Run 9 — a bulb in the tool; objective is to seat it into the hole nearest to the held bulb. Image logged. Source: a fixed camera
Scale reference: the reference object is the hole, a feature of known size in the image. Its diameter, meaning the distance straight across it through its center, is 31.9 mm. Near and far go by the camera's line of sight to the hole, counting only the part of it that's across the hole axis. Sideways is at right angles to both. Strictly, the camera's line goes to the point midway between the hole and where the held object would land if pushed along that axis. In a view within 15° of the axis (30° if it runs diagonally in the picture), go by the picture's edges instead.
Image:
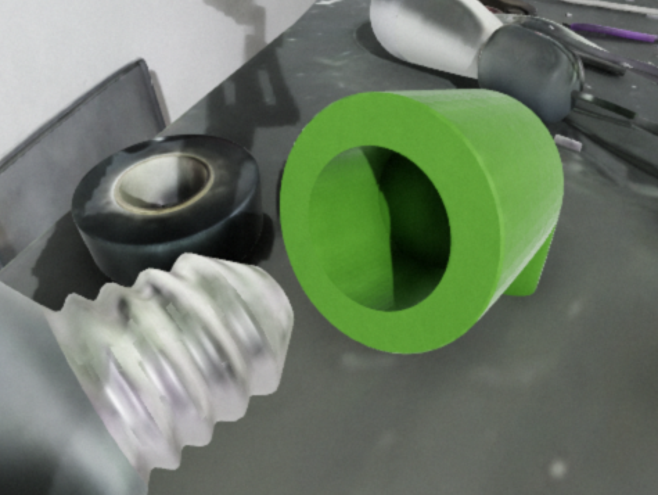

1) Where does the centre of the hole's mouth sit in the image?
(371, 231)

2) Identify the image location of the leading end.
(274, 294)

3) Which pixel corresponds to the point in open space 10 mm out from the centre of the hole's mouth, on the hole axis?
(335, 246)

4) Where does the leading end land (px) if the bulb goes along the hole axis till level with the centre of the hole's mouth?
(436, 218)

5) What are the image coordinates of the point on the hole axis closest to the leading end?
(208, 292)

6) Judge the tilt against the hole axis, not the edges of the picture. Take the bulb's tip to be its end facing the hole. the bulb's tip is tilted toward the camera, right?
yes

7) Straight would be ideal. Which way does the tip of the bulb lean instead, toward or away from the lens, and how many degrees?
Toward the lens, 9°

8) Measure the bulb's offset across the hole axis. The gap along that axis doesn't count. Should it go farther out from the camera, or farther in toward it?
Farther out from the camera, 13.5 mm.

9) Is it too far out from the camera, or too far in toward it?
Too far in toward the camera, 13.5 mm.

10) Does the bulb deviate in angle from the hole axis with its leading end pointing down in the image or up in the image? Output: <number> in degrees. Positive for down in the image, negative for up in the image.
-10

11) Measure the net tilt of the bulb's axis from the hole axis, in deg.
13°
